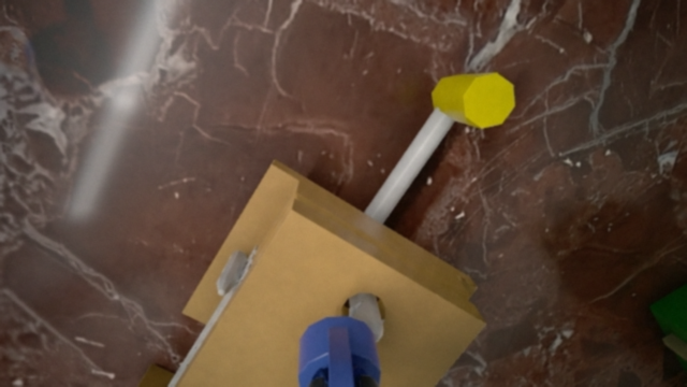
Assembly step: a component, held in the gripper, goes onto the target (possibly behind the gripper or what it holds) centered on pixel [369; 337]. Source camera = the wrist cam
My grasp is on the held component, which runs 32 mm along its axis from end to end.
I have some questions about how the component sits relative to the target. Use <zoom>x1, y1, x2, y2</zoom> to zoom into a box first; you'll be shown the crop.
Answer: <zoom>290, 267, 410, 387</zoom>
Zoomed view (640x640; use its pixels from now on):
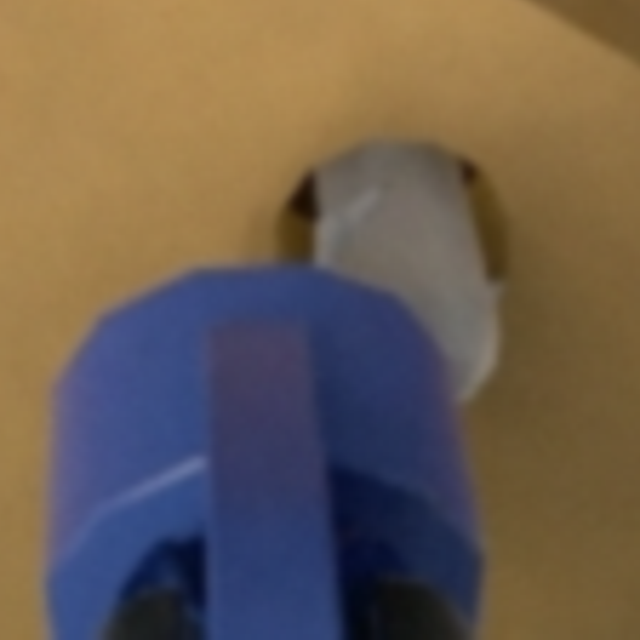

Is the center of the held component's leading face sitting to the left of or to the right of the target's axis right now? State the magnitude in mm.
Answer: Left, 9 mm

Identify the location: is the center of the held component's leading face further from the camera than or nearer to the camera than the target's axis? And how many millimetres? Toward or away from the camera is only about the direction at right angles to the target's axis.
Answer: Nearer, 2 mm

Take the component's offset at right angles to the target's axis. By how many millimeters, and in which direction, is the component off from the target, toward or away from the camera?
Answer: 2 mm toward the camera

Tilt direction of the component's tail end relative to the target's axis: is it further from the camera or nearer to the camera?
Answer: Further
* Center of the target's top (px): (423, 378)
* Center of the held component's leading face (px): (254, 403)
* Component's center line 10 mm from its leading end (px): (264, 567)
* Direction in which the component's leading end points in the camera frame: [-0.06, -0.47, 0.88]
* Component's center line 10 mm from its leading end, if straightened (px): (261, 535)
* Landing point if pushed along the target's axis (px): (252, 375)
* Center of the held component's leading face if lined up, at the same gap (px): (428, 406)
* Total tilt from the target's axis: 12°
